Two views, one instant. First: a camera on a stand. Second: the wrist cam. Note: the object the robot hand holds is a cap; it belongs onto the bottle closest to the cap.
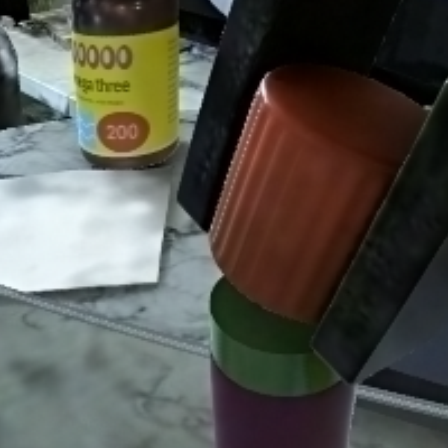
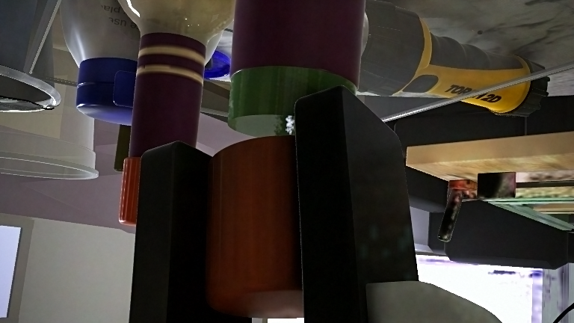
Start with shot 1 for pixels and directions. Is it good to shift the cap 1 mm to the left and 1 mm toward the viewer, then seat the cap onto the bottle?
No. Tilt the cap's rear end 16° to the left and 3° away from the viewer, pivoting on its leading end. Then make that move, and push it straight on.
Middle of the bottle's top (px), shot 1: (286, 300)
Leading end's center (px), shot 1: (299, 257)
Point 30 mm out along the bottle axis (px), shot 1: (301, 82)
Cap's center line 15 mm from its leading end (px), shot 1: (343, 160)
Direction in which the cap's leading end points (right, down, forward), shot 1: [-0.38, 0.71, 0.59]
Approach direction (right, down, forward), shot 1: [-0.11, 0.78, 0.61]
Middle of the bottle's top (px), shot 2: (290, 130)
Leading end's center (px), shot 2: (283, 167)
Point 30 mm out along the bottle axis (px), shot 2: (275, 319)
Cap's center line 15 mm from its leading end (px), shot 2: (285, 259)
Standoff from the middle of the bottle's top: 6 mm
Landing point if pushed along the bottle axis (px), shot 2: (286, 128)
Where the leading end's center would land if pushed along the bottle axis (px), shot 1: (297, 296)
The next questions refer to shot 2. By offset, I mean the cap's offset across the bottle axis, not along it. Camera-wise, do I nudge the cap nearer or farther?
farther
